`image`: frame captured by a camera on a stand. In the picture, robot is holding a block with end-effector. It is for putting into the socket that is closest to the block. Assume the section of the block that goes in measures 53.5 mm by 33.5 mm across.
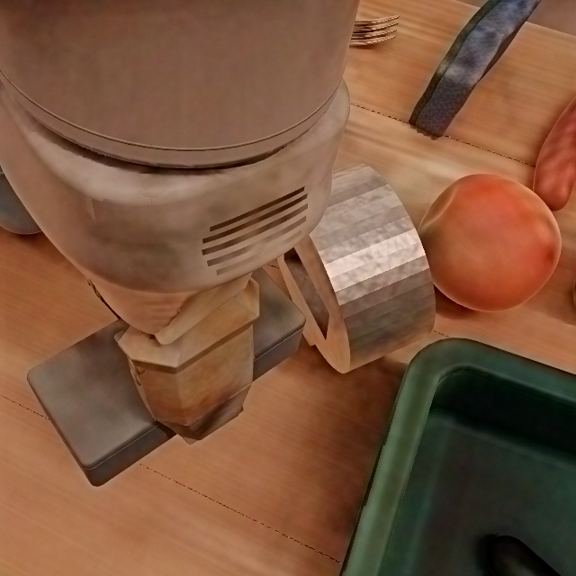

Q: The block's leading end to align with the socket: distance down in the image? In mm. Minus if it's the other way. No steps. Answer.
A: -0.3
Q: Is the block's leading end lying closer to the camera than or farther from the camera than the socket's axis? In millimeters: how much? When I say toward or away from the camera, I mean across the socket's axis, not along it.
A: Hard to tell from this view: probably between 5.0 mm closer and 6.0 mm farther. A closer look or another angle would help.
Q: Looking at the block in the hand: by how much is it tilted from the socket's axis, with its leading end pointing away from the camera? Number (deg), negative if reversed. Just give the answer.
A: 15
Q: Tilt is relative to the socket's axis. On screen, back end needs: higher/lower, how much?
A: Higher, 9°
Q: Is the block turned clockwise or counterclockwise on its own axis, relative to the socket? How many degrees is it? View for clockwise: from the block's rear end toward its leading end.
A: 1° counterclockwise
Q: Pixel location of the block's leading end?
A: [273, 298]
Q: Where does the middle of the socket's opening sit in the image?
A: [304, 284]
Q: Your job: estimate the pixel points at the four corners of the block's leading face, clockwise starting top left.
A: [246, 247], [308, 317], [299, 348], [242, 282]
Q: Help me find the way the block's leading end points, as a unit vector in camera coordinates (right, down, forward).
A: [0.77, -0.48, 0.42]
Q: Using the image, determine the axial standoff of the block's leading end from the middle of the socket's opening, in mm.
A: 18.7
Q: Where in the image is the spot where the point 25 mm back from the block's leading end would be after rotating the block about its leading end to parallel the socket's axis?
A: [229, 316]
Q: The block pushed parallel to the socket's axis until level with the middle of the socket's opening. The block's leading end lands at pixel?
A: [305, 285]
